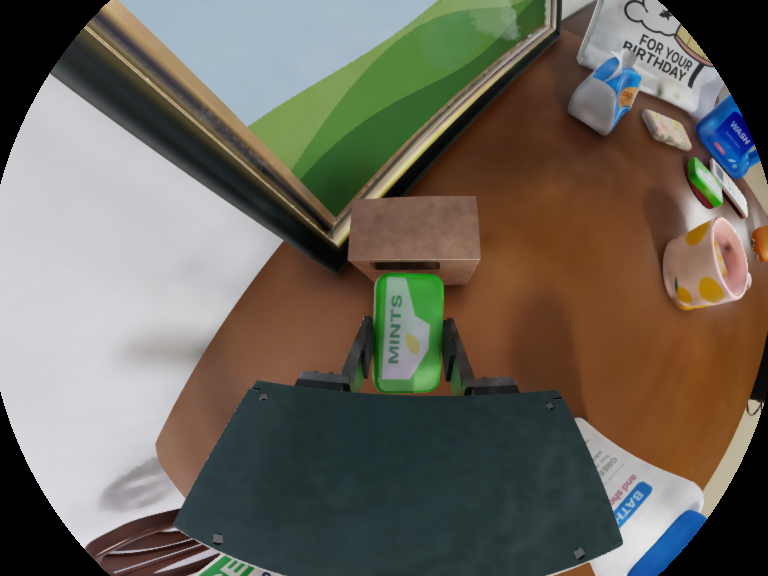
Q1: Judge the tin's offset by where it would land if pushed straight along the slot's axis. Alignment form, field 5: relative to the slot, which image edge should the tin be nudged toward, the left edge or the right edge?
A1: Left edge

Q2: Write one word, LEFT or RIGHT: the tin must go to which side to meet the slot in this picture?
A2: LEFT

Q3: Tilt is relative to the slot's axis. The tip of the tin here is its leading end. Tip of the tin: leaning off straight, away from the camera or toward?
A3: Toward
